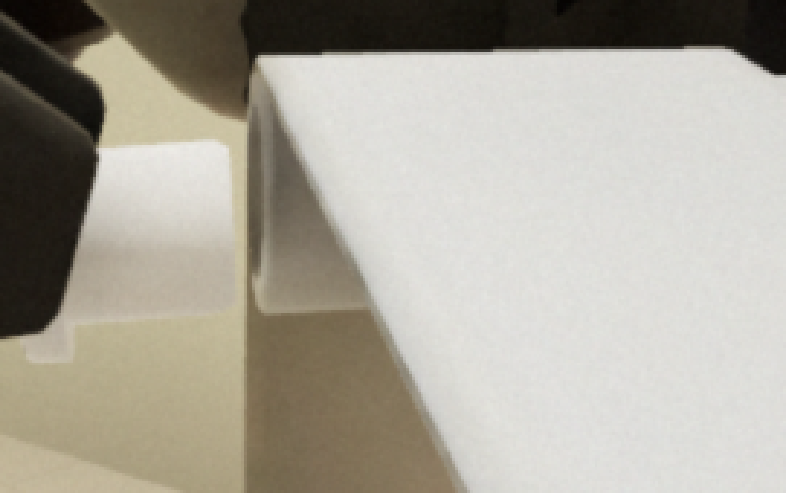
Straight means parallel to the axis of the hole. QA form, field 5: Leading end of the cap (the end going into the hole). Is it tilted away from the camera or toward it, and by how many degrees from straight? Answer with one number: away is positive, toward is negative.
-3°

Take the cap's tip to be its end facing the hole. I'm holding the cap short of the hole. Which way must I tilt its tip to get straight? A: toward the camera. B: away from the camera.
B

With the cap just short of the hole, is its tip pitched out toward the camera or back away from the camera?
Out toward the camera

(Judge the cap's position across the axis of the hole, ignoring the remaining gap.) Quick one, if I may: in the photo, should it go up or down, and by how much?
Up, 2.4 mm

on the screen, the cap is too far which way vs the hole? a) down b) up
a
